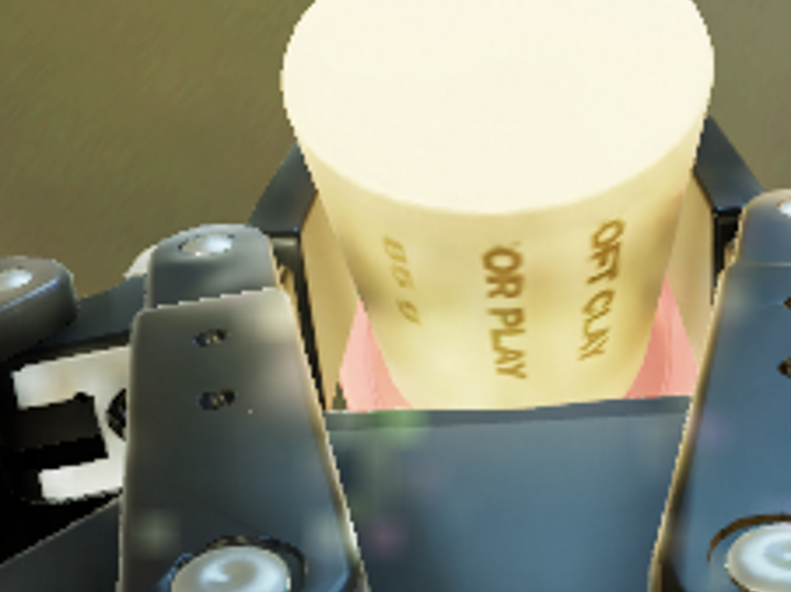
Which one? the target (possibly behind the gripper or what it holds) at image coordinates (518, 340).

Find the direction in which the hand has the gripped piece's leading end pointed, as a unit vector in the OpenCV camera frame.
[0.09, 0.62, 0.78]
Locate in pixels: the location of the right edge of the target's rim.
[672, 332]
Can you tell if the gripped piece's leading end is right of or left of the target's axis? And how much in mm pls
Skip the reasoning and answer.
Left, 0.5 mm
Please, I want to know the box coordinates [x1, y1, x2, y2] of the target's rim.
[365, 211, 671, 485]
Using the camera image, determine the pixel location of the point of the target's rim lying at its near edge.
[525, 486]
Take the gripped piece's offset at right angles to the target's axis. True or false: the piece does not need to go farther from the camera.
False
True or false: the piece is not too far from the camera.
True
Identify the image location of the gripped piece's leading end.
[514, 330]
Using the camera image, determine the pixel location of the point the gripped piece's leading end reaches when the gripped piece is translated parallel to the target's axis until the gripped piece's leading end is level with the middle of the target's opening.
[516, 355]
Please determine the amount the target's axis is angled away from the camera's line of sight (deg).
26.6°
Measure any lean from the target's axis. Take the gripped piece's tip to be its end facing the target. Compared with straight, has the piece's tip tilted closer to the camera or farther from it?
Closer to the camera.
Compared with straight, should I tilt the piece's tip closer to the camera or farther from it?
Farther from the camera.
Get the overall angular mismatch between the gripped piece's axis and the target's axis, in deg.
7.8°
